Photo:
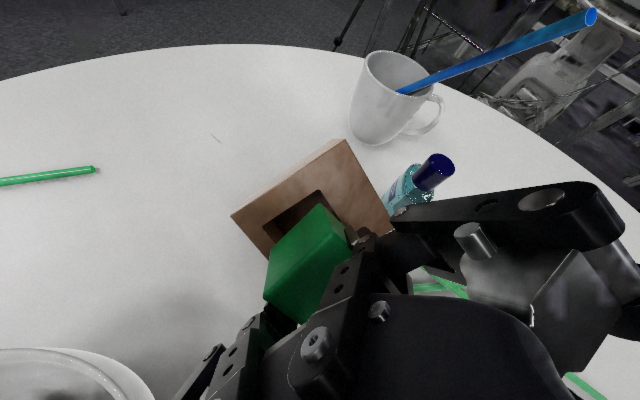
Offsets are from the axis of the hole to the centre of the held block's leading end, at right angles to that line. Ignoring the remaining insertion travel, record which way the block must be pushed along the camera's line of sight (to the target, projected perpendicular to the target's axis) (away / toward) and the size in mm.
Toward, 8.4 mm

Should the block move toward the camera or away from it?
toward

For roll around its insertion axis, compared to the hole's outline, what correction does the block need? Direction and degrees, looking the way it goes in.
Clockwise 11°

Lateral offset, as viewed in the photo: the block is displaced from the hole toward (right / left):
Right

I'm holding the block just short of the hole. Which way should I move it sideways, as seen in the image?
Left.

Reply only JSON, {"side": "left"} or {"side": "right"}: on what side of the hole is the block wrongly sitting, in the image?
{"side": "right"}

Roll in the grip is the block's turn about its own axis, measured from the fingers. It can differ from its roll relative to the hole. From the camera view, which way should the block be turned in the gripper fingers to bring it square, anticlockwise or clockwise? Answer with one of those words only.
clockwise
